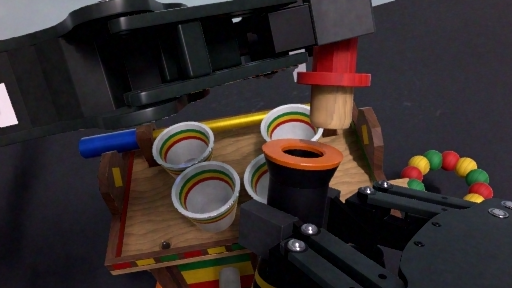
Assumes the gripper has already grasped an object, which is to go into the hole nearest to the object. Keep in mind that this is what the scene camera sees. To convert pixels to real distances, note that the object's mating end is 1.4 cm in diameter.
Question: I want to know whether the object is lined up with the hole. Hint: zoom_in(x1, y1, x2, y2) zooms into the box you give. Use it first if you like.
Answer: zoom_in(250, 20, 410, 180)
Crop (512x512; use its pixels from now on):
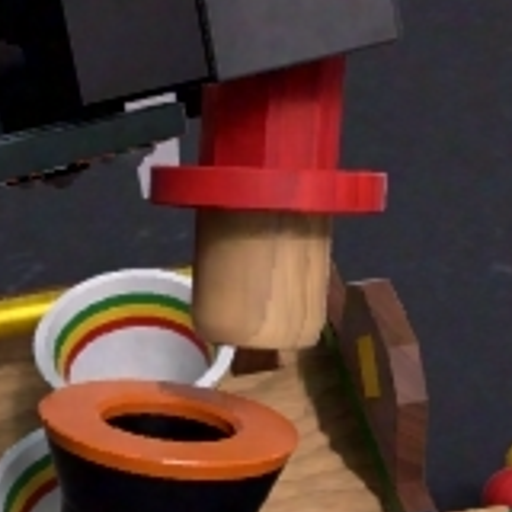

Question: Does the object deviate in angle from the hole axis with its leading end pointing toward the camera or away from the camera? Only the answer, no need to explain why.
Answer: Toward

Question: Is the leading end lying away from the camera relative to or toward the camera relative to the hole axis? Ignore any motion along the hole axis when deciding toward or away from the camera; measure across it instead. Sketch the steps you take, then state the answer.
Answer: Leading end at (255,341), hole at (168,417)
Gap along the axis ≈ 8.9 mm
Pushed straight in, it lands at (243,422)
Its miss has a component of 4.9 px away from the camera
Scale that way ≈ 2.79 px/mm
Offset = 4.9 / 2.79 = 1.8 mm
So: Away

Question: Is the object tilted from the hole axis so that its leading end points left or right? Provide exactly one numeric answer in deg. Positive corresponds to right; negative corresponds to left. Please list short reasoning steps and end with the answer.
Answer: Leading end at (255,341)
20 mm back along its center line: (268,149)
If it were straight, that would be at (281,150)
The difference has a component of 13.4 px left
At about 9.96 px/mm, that's 13.4 / 9.96 = 1.3 mm
Its tail end leans asin(1.3 / 20) = 4° that way, so its leading end points right
So: 4

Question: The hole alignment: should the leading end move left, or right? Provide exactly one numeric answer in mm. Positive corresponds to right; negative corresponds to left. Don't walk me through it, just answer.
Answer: -8.0

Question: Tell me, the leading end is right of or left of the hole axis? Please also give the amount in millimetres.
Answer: Right, 8.0 mm

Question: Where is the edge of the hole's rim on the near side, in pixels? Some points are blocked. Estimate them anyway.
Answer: (163,438)

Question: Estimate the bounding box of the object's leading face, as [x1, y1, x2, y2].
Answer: [191, 333, 319, 351]

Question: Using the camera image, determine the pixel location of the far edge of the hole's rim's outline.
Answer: (172,397)

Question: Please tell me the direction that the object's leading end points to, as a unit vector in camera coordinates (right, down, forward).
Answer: [-0.04, 0.98, 0.17]

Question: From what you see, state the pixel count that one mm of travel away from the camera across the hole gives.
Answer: 2.8

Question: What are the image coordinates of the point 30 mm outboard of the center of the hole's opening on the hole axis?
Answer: (202,133)

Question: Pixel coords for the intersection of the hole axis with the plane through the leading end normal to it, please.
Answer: (178,336)

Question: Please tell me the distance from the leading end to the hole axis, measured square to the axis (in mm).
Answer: 8.2 mm
